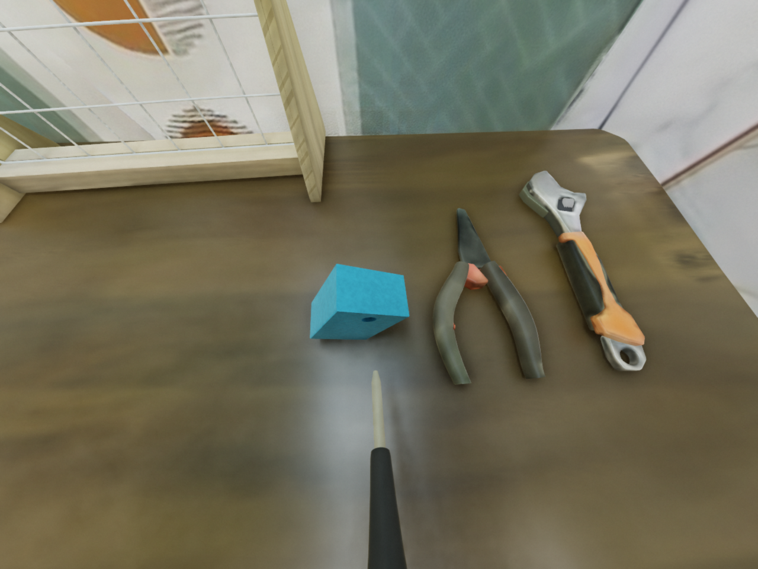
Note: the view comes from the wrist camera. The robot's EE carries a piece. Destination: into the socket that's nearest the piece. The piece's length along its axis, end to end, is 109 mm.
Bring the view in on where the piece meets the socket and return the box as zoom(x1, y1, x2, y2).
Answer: zoom(290, 270, 440, 420)
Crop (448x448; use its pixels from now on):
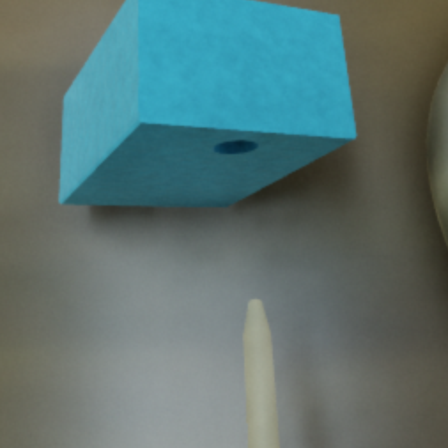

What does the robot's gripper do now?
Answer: Tilt the piece's rear end 26 degrees away from the camera, pivoting on its leading end. Move the piece 2 mm left and 4 mm away from the camera. Then slide it straight in.

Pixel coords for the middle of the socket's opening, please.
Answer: (235, 147)

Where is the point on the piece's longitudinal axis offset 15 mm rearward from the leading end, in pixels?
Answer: (260, 390)

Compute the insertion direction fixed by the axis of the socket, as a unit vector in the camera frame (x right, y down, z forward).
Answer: [-0.08, -0.90, 0.42]

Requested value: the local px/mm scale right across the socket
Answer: 5.0

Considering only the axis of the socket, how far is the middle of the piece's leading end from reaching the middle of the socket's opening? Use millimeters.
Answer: 29 mm

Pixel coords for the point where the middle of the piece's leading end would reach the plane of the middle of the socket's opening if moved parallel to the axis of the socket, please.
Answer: (243, 141)
